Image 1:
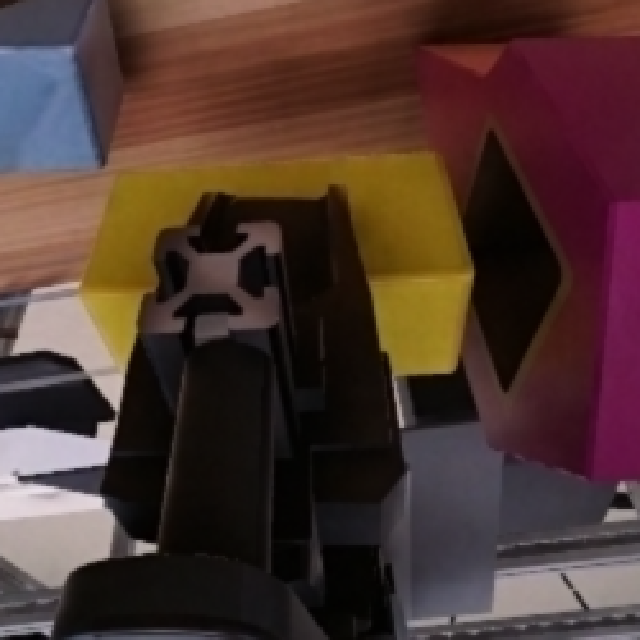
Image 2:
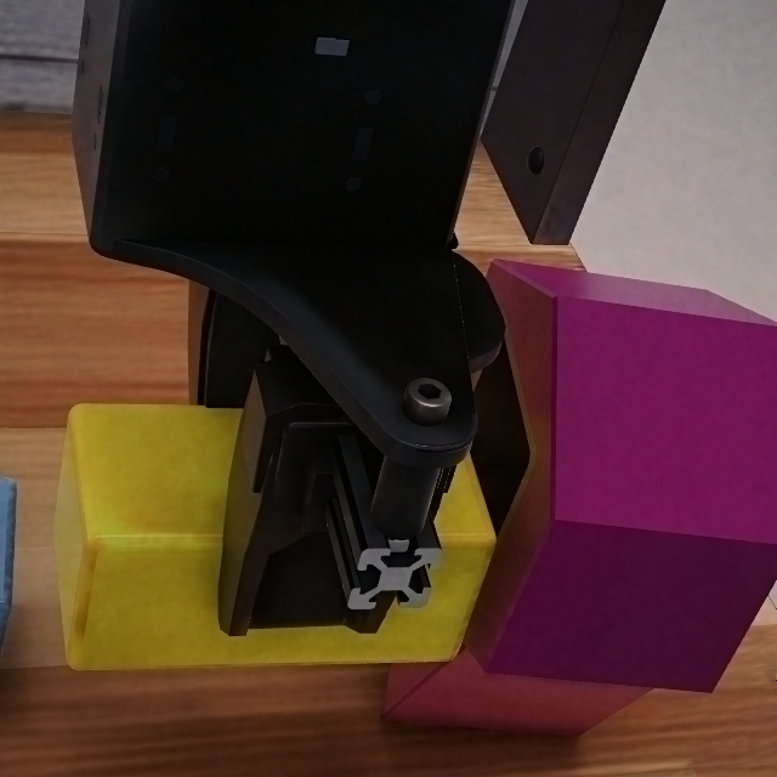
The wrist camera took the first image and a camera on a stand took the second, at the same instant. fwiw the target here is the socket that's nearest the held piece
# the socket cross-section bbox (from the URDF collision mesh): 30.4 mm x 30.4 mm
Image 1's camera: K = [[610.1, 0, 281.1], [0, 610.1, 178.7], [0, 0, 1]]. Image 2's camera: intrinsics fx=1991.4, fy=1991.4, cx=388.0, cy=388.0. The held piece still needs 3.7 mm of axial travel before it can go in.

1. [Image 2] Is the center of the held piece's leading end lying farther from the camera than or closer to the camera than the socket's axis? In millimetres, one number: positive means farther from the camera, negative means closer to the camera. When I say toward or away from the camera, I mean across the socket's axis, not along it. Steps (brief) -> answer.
Image 2: leading end at (458, 534), socket at (486, 458)
Image 1: leading end at (450, 261), socket at (497, 259)
Let g be the gap along the axis, d the offset away from image 2's camera, and s the offset downward in image 2
s ≈ 12.3 mm
In image 2 it looks 3.0 mm out along the axis: 0.95 g + 0.3 d - 0.01 s = 3.0
In image 1 it looks 0.0 mm across the axis (down is positive): -0.99 d - 0.12 s = 0.0
Solving: g = 3.8 mm, d = -1.5 mm
Answer: -1.5

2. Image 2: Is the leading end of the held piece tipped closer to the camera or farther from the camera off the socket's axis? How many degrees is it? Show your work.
If it were straight, the held piece would be seen about 73° from end-on
It's seen about 72° from end-on
Its rear end leans 73 - 72 = 1° closer to the camera, so its leading end points farther from the camera
Answer: farther, 1°

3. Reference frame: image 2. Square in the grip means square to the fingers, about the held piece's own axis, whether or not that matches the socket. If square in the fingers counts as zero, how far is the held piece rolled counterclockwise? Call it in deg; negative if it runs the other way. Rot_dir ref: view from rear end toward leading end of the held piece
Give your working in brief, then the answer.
Across its leading end, its midline runs from (438, 468) to (479, 604)
Square in the fingers, that would run from (438, 470) to (480, 602)
So it's rolled about 2° clockwise
Answer: -2

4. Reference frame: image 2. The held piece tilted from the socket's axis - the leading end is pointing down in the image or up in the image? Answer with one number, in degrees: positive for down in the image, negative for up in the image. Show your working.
Leading end at (458, 534)
50 mm back along its center line: (137, 536)
If it were straight, that would be at (139, 499)
The difference has a component of 36.3 px down in the image
At about 6.75 px/mm, that's 36.3 / 6.75 = 5.4 mm
Its rear end leans asin(5.4 / 50) = 6° that way, so its leading end points up in the image
Answer: -6
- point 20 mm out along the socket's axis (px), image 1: (371, 264)
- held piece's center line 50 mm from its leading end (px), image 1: (173, 275)
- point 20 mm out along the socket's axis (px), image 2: (363, 443)
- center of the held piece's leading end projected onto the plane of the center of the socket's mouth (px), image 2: (480, 536)
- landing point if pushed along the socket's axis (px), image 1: (471, 260)
